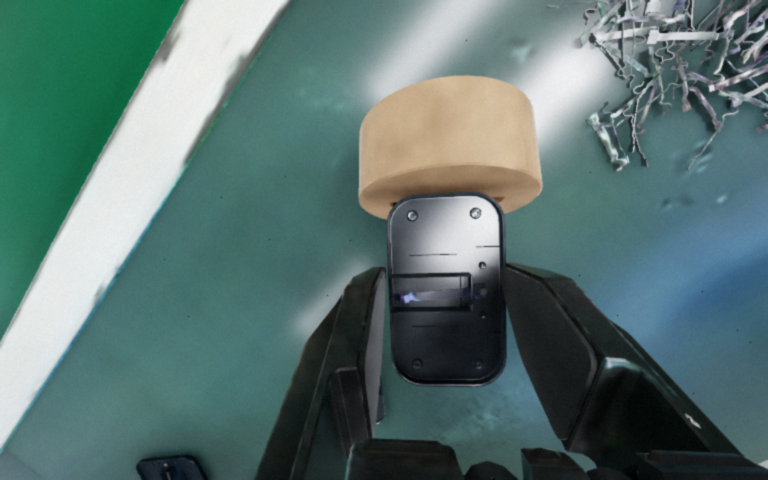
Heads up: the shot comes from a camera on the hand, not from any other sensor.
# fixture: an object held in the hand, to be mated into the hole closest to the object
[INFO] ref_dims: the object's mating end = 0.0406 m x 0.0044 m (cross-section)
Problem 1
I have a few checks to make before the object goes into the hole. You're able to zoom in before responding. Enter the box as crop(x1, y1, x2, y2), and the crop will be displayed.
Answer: crop(200, 80, 600, 480)
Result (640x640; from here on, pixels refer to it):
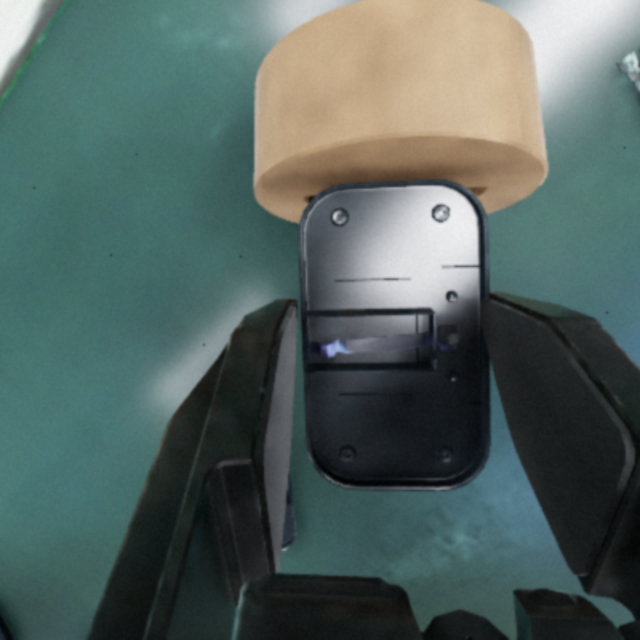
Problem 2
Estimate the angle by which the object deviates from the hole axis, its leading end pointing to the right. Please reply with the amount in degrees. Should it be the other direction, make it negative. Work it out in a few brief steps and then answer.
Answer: Leading end at (389, 181)
50 mm back along its center line: (394, 404)
If it were straight, that would be at (400, 422)
The difference has a component of 5.3 px to the left
At about 4.84 px/mm, that's 5.3 / 4.84 = 1.1 mm
Its rear end leans asin(1.1 / 50) = 1° that way, so its leading end points to the right
Answer: 1
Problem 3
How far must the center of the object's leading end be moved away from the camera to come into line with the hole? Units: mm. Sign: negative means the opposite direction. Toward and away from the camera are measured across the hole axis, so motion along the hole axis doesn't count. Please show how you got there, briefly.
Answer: Leading end at (389, 181), hole at (392, 196)
Gap along the axis ≈ 1.8 mm
Pushed straight in, it lands at (388, 173)
Its miss has a component of 23.1 px nearer to the camera
Scale that way ≈ 1.43 px/mm
Offset = 23.1 / 1.43 = 16.2 mm
Answer: 16.2
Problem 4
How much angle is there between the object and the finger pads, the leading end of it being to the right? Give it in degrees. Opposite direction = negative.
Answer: 0
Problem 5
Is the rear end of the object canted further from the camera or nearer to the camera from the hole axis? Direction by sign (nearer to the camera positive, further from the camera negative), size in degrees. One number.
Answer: -16
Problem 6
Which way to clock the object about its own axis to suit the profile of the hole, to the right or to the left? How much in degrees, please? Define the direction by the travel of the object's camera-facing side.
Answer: Left, 3 degrees
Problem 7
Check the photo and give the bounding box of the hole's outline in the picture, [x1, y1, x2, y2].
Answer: [304, 187, 488, 205]
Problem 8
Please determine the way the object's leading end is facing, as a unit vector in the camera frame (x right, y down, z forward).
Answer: [-0.04, -1.00, -0.08]
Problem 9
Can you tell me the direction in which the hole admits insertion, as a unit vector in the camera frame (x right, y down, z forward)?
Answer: [0.00, -0.98, 0.20]
